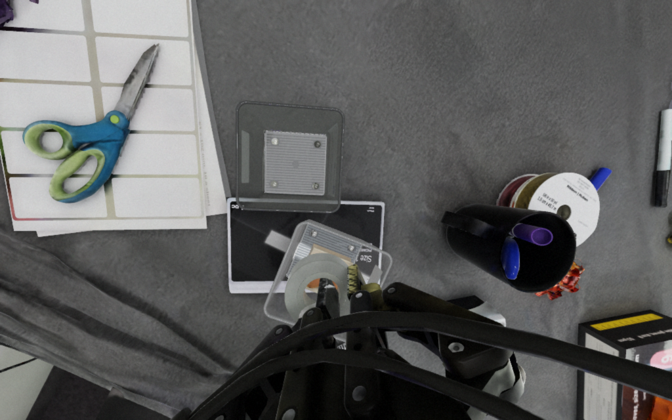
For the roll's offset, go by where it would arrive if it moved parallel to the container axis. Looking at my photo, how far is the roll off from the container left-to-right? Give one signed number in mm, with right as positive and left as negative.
-6.9 mm
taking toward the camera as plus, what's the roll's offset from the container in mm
+16.3 mm
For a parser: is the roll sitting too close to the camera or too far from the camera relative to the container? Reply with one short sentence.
It is too close to the camera.
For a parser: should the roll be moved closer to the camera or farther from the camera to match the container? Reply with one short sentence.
It should be moved farther from the camera.
